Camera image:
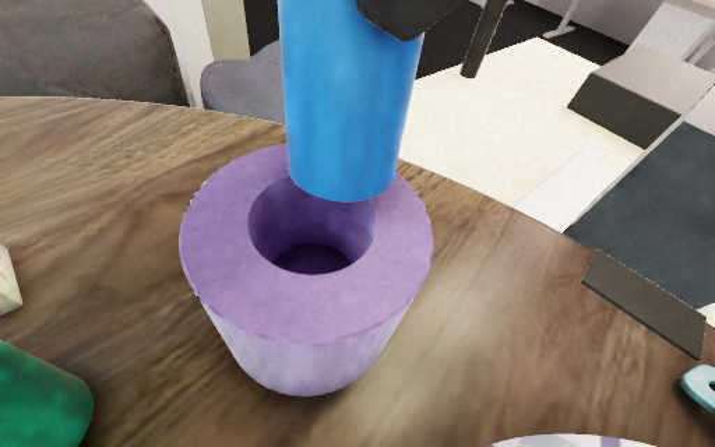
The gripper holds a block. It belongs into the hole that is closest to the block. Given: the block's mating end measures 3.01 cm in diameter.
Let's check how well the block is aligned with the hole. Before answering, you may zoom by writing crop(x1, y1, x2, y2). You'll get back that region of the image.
crop(110, 0, 470, 360)
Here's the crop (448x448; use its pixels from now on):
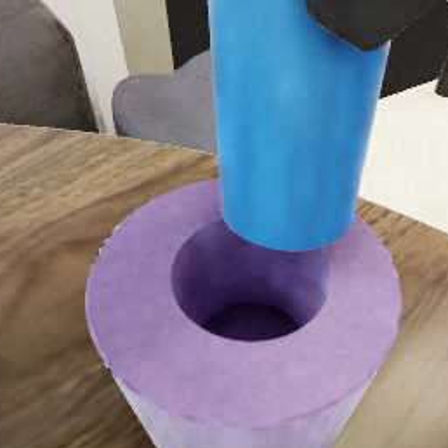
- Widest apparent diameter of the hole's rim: 160 px
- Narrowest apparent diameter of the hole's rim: 125 px
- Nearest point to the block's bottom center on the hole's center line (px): (253, 257)
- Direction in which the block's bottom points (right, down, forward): [-0.10, 0.73, 0.68]
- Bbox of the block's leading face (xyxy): [221, 178, 352, 253]
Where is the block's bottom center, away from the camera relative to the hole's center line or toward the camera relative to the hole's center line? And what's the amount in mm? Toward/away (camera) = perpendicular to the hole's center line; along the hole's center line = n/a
Away, 14.6 mm
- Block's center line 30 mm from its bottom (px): (298, 67)
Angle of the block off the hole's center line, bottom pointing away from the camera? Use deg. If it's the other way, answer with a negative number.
-9
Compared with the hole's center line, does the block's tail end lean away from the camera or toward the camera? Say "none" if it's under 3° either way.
Away
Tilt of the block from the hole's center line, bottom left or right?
Right
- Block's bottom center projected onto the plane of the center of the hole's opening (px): (286, 225)
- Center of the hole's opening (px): (253, 271)
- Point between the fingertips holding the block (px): (302, 14)
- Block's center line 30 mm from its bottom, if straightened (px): (303, 78)
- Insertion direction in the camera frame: [-0.13, 0.62, 0.78]
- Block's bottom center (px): (288, 211)
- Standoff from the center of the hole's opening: 4.4 mm
